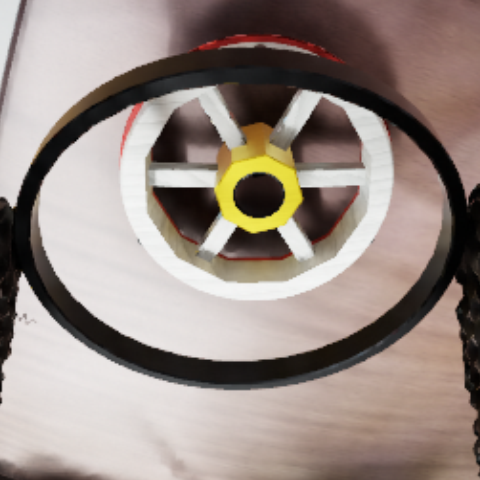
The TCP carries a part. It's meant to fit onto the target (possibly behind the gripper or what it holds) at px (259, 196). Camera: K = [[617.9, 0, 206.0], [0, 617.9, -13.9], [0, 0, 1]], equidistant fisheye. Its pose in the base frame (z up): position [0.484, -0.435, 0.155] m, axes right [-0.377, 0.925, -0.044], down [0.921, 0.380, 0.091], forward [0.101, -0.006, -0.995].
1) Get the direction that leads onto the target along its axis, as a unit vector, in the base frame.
[0.00, 0.00, -1.00]
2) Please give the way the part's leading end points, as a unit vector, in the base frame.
[-0.23, -0.11, -0.97]
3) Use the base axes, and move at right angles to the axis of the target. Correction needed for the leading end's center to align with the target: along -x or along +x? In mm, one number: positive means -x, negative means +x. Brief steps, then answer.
Move right ≈ 3.9 mm, along [-0.44, 0.90, 0.00]
Move to the far side ≈ 9.9 mm, along [0.90, 0.44, 0.00]
x: 3.9 × -0.44 + 9.9 × 0.9 = 7.2 mm
Final answer: -7.2
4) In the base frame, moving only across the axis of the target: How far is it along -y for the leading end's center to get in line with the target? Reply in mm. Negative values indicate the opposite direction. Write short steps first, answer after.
Move right ≈ 3.9 mm, along [-0.44, 0.90, 0.00]
Move to the far side ≈ 9.9 mm, along [0.90, 0.44, 0.00]
y: 3.9 × 0.9 + 9.9 × 0.44 = 7.9 mm
Final answer: -7.9
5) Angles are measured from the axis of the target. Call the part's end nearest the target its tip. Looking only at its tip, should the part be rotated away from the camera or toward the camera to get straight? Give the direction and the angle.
Away from the camera, 15°
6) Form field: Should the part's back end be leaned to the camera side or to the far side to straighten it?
The back end should be leaned 15° to the camera side.
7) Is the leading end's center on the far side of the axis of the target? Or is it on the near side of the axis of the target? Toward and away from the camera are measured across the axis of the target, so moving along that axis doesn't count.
Near side
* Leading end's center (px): (241, 243)
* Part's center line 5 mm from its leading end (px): (241, 265)
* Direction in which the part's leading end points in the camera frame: [0.03, -0.34, 0.94]
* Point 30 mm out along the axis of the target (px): (265, 262)
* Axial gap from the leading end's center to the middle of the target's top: 39.8 mm
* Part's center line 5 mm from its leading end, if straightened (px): (241, 258)
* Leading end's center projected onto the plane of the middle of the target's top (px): (239, 157)
